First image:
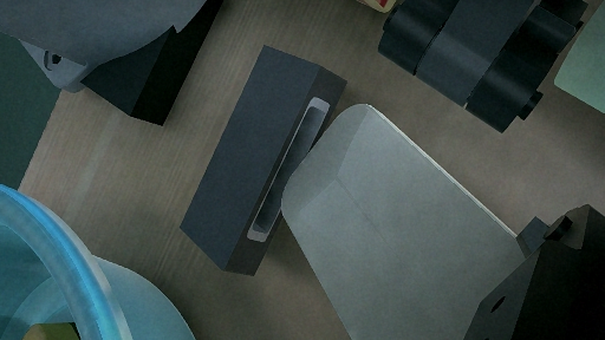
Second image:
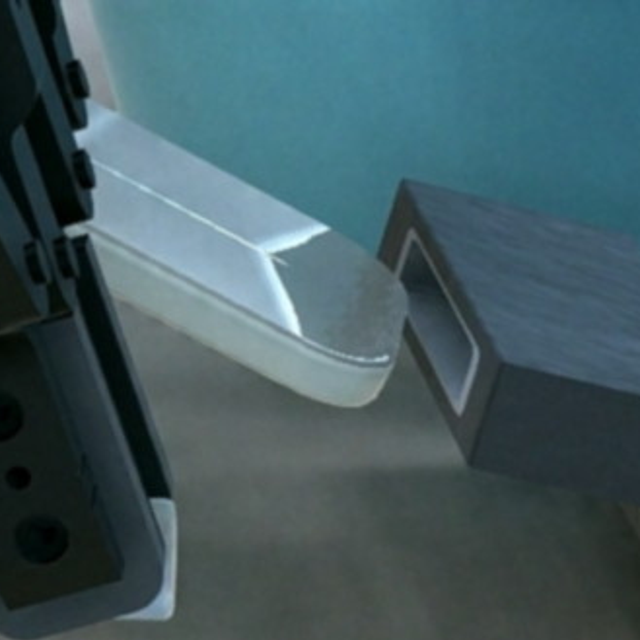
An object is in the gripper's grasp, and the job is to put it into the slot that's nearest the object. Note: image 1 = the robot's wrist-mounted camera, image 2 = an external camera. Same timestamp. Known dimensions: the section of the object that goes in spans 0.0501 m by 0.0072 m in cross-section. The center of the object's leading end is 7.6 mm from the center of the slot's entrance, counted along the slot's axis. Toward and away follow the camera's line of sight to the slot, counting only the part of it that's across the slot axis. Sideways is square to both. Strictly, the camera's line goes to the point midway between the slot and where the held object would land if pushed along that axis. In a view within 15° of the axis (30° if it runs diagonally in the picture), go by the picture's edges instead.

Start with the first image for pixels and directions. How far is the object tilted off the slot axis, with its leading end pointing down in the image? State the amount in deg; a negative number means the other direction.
-14
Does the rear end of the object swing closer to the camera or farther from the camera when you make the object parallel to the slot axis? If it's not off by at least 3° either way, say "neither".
Farther
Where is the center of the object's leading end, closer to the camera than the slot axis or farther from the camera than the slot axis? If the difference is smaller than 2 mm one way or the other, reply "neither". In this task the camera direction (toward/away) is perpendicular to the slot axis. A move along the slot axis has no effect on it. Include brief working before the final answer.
The first image: leading end at [318, 150], slot at [288, 171]
The second image: leading end at [393, 348], slot at [434, 317]
Let g be the gap along the axis, d the offset away from the first image's camera, and s the offset downward in the first image
s ≈ -12.4 mm
In the first image it looks 5.3 mm out along the axis: 0.67 g + 0.74 d + 0.03 s = 5.3
In the second image it looks 4.5 mm out along the axis: 0.97 g + 0.1 d + 0.23 s = 4.5
Solving: g = 7.5 mm, d = 0.9 mm
So: neither
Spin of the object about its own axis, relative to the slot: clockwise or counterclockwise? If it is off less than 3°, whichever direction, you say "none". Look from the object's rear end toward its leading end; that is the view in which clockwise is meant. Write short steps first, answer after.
Across its leading end, its midline runs from [289, 187] to [349, 111]
Matched to the slot, that would run from [292, 189] to [345, 109]
So it's rolled about 5° clockwise
So: Clockwise
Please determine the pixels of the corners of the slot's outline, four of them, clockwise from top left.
[310, 104], [325, 112], [267, 234], [250, 229]
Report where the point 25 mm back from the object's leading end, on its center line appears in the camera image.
[345, 184]
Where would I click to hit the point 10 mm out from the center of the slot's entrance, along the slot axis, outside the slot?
[303, 180]
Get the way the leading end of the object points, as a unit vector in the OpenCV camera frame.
[-0.33, -0.48, 0.81]
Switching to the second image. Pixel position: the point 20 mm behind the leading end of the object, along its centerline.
[269, 282]
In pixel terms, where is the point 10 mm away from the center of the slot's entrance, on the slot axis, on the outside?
[368, 301]
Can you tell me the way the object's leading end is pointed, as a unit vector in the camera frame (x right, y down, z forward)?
[0.88, 0.47, 0.08]
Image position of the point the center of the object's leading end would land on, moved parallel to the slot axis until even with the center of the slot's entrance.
[444, 360]
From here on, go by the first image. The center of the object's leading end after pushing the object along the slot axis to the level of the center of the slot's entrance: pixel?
[306, 143]
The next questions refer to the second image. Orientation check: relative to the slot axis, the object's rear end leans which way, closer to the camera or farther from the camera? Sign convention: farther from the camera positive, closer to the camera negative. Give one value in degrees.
9
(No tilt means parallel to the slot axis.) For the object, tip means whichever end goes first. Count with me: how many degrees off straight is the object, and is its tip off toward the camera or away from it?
9 degrees, toward the camera.
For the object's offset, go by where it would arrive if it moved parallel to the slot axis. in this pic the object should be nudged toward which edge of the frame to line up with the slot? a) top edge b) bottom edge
a
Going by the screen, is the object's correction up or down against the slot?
The correction is up on the screen.
